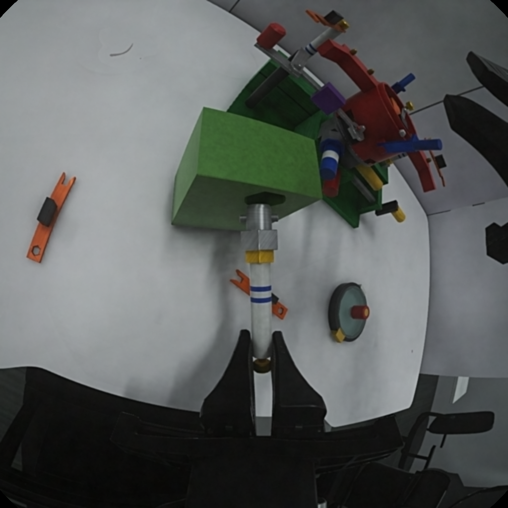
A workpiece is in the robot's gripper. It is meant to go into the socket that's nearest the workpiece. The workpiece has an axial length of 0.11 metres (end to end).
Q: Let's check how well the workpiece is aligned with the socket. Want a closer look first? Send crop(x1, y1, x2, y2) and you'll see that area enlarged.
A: crop(190, 170, 380, 360)
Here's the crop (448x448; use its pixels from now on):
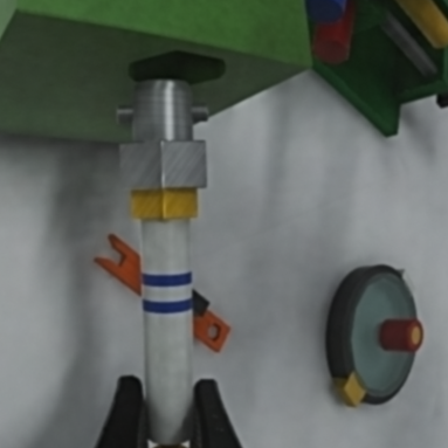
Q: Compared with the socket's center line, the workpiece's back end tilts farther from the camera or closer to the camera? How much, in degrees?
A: 10 deg farther
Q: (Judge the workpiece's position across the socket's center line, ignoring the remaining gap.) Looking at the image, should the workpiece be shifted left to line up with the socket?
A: No
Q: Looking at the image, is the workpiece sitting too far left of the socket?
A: Yes
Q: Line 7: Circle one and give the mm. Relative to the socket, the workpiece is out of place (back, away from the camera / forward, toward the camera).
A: Back, away from the camera, 2 mm
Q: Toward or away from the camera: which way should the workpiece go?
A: Toward the camera
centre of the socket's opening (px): (176, 70)
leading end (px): (161, 83)
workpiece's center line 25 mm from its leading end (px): (164, 177)
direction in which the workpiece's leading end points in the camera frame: [-0.03, -1.00, -0.02]
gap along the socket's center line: 3 mm
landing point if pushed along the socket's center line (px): (161, 73)
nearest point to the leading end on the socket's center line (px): (177, 81)
